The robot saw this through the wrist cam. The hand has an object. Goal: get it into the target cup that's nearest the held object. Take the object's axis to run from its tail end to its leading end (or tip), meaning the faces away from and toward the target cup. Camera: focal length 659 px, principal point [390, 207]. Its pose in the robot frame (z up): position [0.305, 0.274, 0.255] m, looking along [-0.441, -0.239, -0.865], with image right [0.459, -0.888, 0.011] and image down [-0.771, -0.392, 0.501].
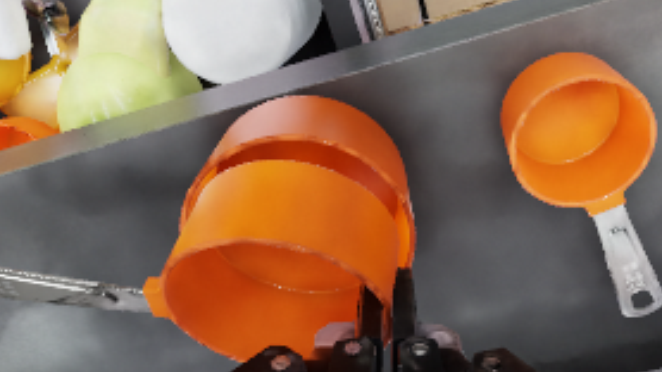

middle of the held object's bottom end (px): [298, 231]
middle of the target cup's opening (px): [298, 243]
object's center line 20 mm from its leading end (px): [286, 278]
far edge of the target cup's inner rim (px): [281, 327]
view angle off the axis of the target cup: 34°
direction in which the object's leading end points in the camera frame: [0.10, -0.74, 0.67]
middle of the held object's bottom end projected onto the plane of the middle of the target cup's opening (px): [303, 208]
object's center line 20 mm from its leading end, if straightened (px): [291, 264]
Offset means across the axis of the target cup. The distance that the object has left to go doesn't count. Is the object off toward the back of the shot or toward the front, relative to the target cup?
Toward the front
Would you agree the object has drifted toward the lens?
Yes
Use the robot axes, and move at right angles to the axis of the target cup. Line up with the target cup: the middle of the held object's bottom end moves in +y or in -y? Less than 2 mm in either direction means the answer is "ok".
-y
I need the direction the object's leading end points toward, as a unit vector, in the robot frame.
[0.32, 0.04, -0.95]
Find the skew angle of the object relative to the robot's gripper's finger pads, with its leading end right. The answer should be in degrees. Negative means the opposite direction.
5
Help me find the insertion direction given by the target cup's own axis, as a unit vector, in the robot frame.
[0.00, 0.00, -1.00]
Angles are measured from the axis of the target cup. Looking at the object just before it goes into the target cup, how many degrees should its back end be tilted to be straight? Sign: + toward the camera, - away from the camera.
+19°
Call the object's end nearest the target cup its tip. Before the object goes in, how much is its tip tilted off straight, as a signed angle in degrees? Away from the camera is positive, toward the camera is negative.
-19°
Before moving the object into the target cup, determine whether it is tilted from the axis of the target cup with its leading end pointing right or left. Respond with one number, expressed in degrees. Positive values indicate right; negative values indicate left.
2
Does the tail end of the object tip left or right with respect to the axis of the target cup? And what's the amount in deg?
2° left
